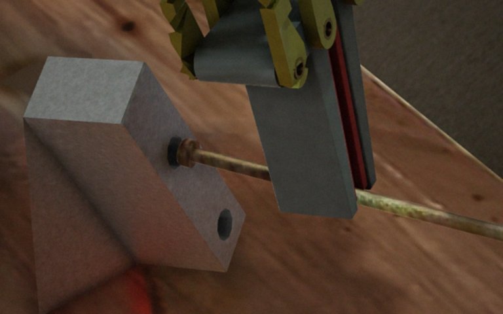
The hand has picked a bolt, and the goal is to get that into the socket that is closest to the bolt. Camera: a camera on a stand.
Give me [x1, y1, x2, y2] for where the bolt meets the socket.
[150, 80, 280, 210]
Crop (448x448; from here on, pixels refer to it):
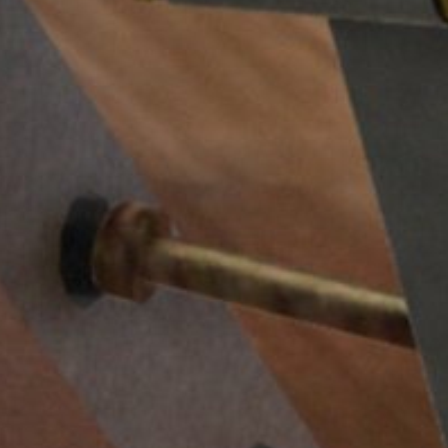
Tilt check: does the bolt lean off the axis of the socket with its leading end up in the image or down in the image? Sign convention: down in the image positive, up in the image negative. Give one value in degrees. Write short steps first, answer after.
Leading end at (108, 245)
20 mm back along its center line: (318, 299)
If it were straight, that would be at (314, 261)
The difference has a component of 37.8 px down in the image
At about 11.66 px/mm, that's 37.8 / 11.66 = 3.2 mm
Its tail end leans asin(3.2 / 20) = 9° that way, so its leading end points up in the image
So: -9
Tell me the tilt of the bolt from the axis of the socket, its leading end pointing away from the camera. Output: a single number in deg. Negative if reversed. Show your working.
If it were straight, the bolt would be seen about 62° from end-on
It's seen about 69° from end-on
Its tail end leans 69 - 62 = 7° away from the camera, so its leading end points toward the camera
So: -7
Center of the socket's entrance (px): (87, 249)
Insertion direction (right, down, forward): [-0.90, -0.07, 0.44]
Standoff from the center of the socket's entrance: 1.9 mm
